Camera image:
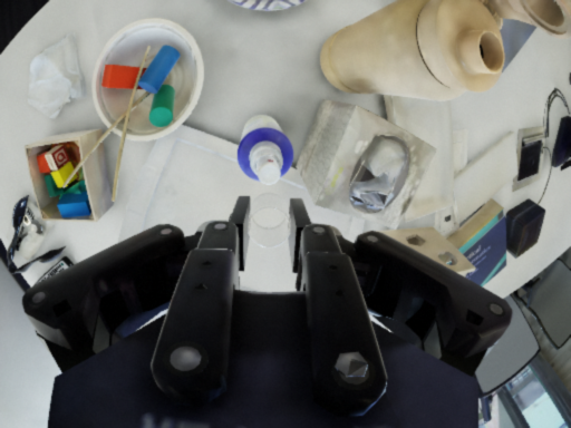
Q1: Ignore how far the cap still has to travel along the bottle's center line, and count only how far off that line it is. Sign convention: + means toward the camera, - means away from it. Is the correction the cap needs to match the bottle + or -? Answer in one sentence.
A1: The correction is +.
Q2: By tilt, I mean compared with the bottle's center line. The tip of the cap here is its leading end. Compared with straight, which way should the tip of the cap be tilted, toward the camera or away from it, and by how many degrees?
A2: Toward the camera, 15°
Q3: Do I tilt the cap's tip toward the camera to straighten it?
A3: Yes.
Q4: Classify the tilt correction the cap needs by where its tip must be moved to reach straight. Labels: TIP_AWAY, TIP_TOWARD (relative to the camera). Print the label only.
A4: TIP_TOWARD
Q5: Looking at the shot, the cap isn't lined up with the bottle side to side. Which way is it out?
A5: Left
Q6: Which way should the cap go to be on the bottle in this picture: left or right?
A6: right
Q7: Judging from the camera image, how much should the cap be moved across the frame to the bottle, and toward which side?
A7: 3.8 mm toward the right
